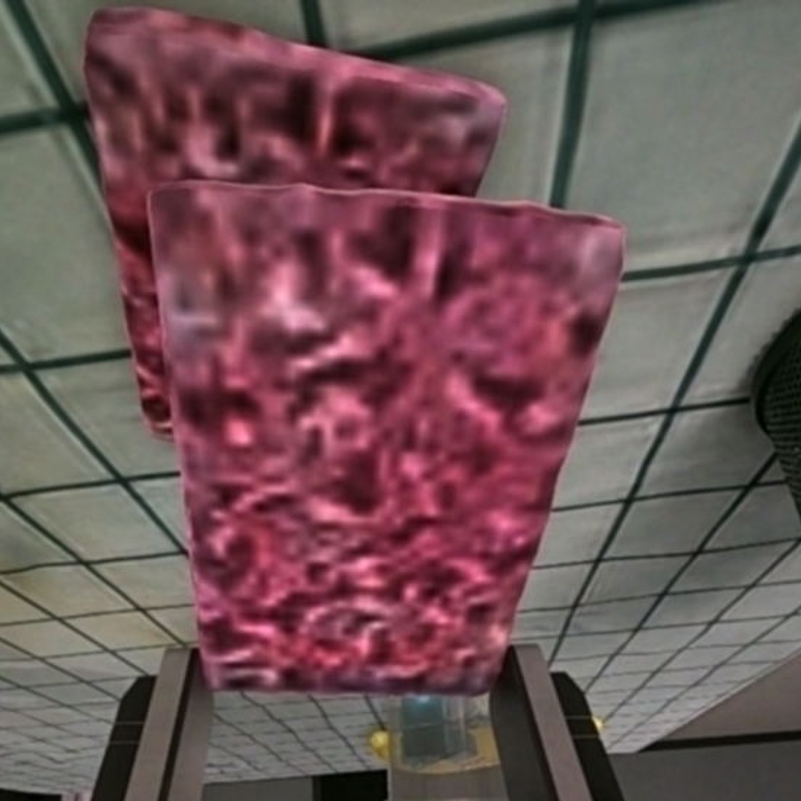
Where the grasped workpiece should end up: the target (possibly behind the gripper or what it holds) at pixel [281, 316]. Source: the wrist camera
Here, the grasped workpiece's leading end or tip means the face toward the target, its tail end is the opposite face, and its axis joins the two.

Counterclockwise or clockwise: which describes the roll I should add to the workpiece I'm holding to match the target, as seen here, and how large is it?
Clockwise, 5°.
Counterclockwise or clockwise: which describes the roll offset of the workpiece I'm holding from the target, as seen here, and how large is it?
Counterclockwise, 5°.
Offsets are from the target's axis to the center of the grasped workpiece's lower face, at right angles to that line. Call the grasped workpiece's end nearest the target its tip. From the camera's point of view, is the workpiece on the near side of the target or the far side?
The near side.
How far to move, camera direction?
2 mm away from the camera.
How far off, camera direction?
2 mm too close to the camera.
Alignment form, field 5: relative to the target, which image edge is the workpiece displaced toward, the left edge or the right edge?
Right edge
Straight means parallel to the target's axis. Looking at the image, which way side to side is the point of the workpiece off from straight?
Right
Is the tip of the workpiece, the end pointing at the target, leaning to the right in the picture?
Yes
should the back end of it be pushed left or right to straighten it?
right
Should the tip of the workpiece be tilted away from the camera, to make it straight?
No
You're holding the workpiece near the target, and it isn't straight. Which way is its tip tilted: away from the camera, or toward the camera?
away
